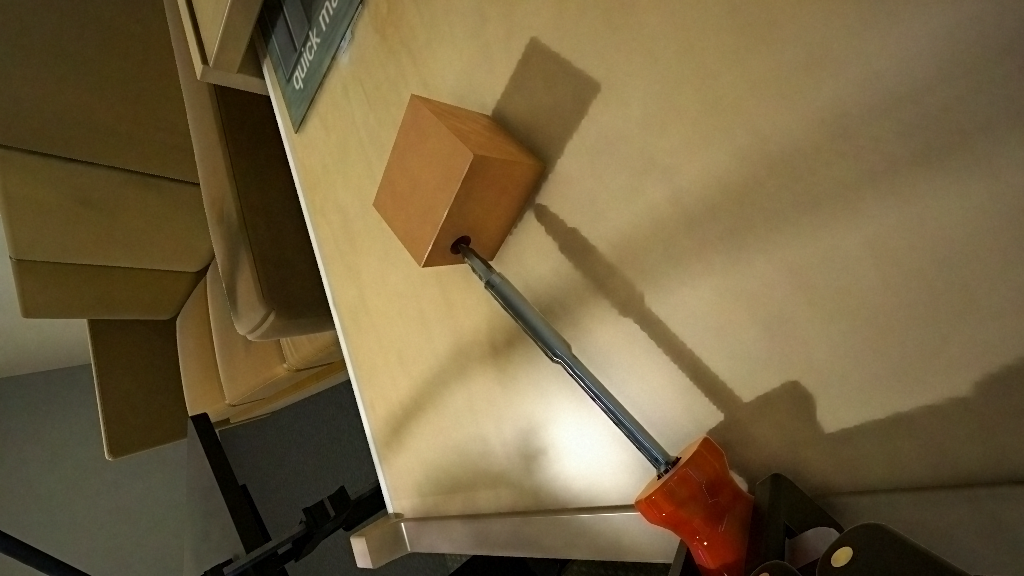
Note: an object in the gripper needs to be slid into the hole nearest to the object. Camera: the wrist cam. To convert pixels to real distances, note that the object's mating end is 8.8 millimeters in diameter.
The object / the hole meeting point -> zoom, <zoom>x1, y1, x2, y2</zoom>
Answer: <zoom>420, 210, 520, 310</zoom>
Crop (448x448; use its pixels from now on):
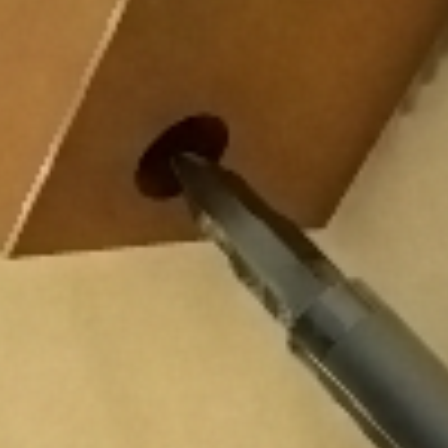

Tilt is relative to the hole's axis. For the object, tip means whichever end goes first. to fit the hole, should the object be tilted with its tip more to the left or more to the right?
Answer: right

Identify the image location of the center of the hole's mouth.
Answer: [182, 157]

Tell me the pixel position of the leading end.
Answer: [175, 154]

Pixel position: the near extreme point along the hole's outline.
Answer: [161, 133]

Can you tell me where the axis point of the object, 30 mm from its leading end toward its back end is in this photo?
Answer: [388, 380]

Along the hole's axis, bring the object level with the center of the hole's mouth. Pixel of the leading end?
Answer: [173, 151]

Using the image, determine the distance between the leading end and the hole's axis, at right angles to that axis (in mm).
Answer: 2 mm
